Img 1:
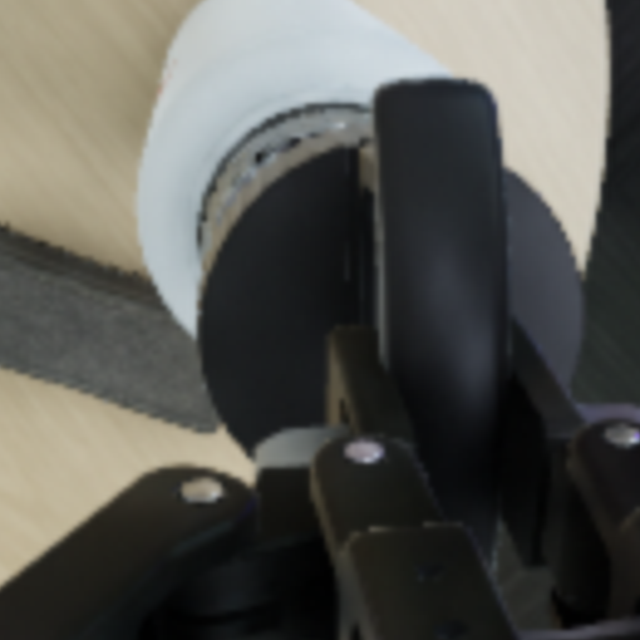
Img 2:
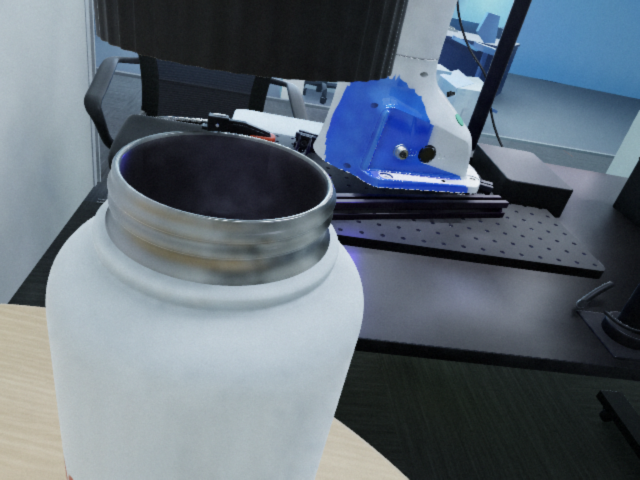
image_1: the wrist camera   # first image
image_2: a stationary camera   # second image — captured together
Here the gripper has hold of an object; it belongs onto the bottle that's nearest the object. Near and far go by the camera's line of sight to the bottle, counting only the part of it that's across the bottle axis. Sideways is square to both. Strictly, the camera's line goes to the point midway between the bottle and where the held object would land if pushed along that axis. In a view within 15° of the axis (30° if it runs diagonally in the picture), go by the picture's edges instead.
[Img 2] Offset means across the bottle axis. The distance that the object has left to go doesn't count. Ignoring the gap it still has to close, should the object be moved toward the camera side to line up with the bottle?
Yes
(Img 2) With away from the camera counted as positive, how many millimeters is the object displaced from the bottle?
3.3 mm
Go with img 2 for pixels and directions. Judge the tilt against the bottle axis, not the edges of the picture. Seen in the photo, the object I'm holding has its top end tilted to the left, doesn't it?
Yes
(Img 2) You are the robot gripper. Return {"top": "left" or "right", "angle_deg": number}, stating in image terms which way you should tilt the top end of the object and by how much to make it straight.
{"top": "right", "angle_deg": 2.4}
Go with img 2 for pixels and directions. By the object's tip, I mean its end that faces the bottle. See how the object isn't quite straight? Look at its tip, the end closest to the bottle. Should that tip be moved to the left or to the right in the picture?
Left
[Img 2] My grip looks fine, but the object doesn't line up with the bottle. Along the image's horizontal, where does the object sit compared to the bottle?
To the right of it.
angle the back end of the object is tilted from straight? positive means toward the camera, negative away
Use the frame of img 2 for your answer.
-2.9°
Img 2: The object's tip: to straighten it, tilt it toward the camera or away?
Away, by 2.9°.
